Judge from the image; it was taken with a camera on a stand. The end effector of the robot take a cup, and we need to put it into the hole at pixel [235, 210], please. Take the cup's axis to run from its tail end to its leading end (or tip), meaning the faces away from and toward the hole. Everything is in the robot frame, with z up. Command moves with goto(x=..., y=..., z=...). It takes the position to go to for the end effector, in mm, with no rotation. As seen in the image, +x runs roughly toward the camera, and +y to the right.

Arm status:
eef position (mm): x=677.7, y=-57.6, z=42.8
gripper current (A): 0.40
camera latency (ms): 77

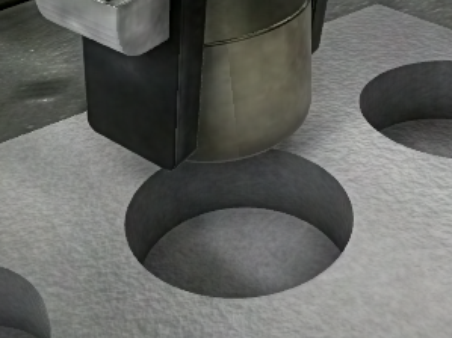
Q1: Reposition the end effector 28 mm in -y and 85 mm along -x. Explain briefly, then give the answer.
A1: Now at x=677.7, y=-57.6, z=42.8
Move by x=-85.0, y=-28.0, z=0.0
x: 677.7 - 85.0 = 592.7
y: -57.6 - 28.0 = -85.6
z: 42.8 + 0.0 = 42.8
Final answer: goto(x=592.7, y=-85.6, z=42.8)
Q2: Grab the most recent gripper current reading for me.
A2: 0.40 A
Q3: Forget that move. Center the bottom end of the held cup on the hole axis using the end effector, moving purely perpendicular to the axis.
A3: goto(x=703.7, y=-59.0, z=42.8)
